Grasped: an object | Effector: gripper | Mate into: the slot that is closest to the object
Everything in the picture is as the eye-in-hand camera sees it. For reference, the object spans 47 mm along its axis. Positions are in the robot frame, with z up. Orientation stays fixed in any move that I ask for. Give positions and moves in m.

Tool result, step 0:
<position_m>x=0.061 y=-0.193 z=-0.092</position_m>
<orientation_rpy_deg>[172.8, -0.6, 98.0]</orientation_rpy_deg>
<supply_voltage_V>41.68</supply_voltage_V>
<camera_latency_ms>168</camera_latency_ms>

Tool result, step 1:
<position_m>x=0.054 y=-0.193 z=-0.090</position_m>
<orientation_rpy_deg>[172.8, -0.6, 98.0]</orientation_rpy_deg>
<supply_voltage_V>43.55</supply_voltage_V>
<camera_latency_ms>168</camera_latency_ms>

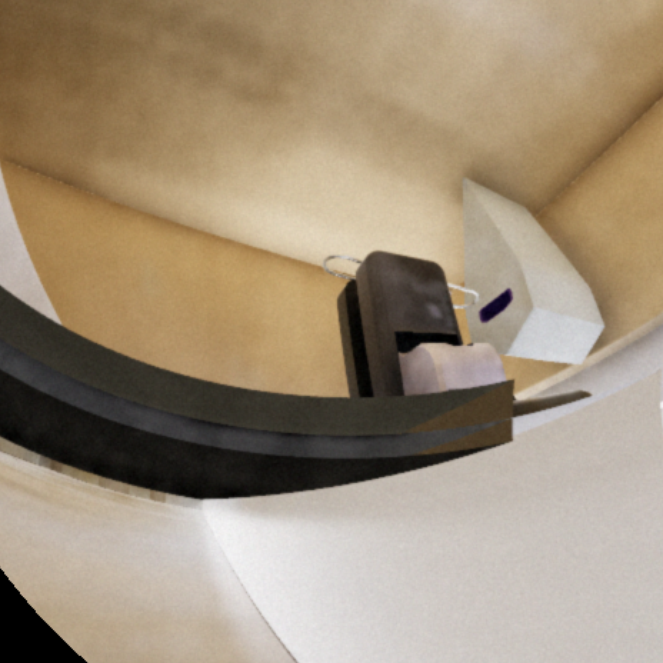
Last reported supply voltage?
43.55 V
